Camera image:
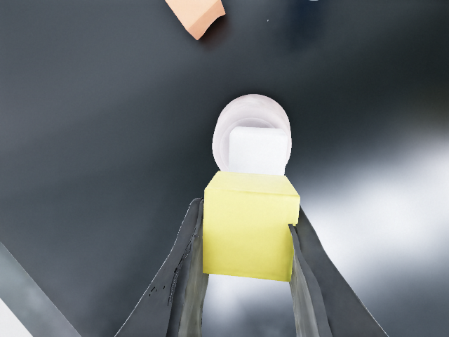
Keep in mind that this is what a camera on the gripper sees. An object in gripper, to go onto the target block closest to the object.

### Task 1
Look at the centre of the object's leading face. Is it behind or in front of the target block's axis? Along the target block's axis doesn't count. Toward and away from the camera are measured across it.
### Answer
behind
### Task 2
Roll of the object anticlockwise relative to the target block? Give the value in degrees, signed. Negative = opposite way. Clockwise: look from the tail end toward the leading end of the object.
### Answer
0.2
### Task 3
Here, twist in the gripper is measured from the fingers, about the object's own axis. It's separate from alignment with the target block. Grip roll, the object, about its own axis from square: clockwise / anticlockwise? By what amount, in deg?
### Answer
clockwise, 6.6 degrees
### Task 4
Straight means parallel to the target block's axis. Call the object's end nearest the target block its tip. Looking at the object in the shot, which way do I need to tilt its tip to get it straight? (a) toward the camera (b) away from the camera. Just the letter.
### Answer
a
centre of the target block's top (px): x=256, y=160
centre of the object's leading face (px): x=249, y=205
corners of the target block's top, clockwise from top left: x=230, y=132, x=288, y=135, x=282, y=188, x=228, y=183
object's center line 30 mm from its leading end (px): x=248, y=232
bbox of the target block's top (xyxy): [228, 132, 288, 188]
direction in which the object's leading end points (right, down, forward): [0.11, -0.19, 0.98]
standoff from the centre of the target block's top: 23.8 mm
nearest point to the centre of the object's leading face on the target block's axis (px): x=257, y=173
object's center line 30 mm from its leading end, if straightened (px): x=246, y=240
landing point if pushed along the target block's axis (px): x=250, y=188
